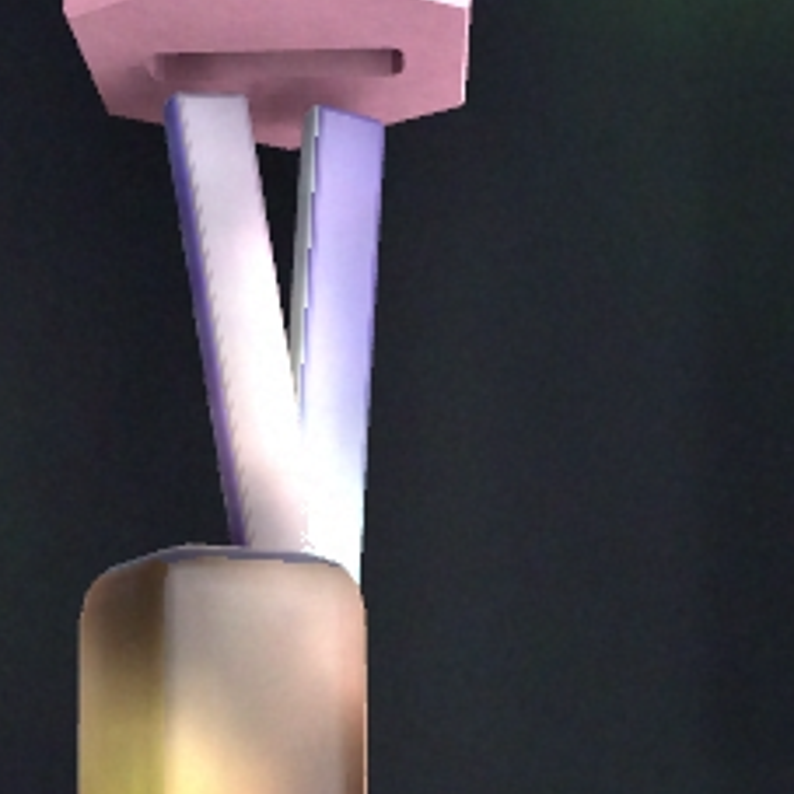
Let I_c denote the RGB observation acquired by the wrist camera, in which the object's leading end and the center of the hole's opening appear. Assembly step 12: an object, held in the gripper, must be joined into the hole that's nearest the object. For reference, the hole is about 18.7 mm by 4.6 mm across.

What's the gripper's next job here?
Turn the object 30° counterclockwise, as seen from its back end. Then slide it straight in.
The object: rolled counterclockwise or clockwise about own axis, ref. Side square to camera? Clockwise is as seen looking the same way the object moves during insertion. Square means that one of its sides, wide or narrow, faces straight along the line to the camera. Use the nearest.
Clockwise
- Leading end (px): x=276, y=99
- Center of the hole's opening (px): x=275, y=64
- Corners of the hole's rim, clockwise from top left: x=142, y=53, x=403, y=47, x=404, y=75, x=152, y=81
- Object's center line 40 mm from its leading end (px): x=276, y=647
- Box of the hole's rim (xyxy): [142, 47, 404, 81]
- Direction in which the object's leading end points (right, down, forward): [0.00, -0.99, 0.11]
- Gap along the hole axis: 2.5 mm
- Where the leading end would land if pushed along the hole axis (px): x=277, y=67
